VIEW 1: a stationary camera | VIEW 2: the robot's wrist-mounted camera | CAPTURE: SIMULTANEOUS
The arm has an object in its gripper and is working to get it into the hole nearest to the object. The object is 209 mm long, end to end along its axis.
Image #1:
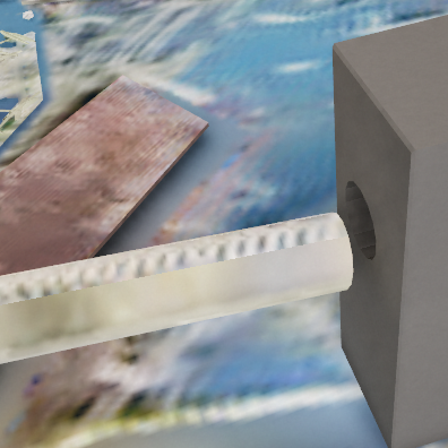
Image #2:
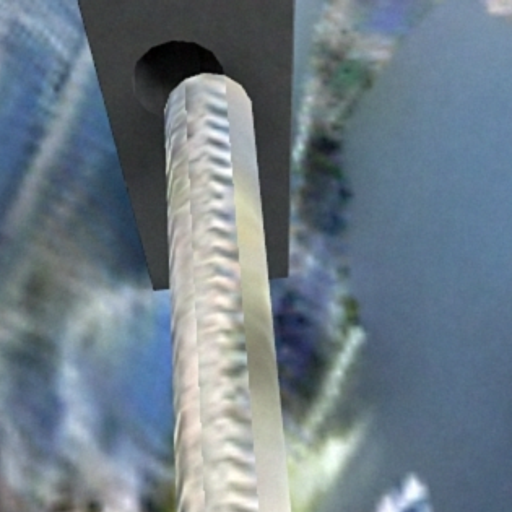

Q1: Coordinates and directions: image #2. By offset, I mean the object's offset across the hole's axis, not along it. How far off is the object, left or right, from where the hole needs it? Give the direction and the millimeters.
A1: 6 mm right
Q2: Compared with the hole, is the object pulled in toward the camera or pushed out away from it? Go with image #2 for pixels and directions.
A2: Pushed out
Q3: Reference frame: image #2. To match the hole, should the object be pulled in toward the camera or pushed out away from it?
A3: Pulled in
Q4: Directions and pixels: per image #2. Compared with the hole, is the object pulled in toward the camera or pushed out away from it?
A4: Pushed out
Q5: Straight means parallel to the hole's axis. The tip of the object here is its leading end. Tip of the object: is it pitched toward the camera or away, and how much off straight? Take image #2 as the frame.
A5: Away, 6°
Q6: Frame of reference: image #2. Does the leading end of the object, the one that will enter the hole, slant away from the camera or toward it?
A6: away
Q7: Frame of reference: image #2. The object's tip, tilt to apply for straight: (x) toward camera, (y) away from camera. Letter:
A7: x
